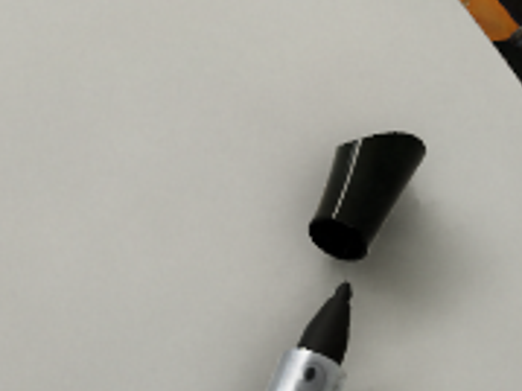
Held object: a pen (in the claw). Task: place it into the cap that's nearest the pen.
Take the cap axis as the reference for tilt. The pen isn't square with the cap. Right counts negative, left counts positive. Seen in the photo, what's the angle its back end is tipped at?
-5°
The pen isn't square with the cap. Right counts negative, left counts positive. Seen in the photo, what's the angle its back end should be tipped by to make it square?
5°
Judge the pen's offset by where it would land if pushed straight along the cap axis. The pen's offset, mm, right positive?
6.8 mm
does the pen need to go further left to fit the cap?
yes
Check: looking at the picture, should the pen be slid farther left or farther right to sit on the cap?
Farther left
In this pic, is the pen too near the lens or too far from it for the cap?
Too near
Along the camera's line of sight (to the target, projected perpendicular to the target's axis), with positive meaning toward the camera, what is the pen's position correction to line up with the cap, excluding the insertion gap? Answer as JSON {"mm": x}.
{"mm": -2.5}
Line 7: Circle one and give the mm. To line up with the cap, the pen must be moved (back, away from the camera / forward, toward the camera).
Back, away from the camera, 2.5 mm
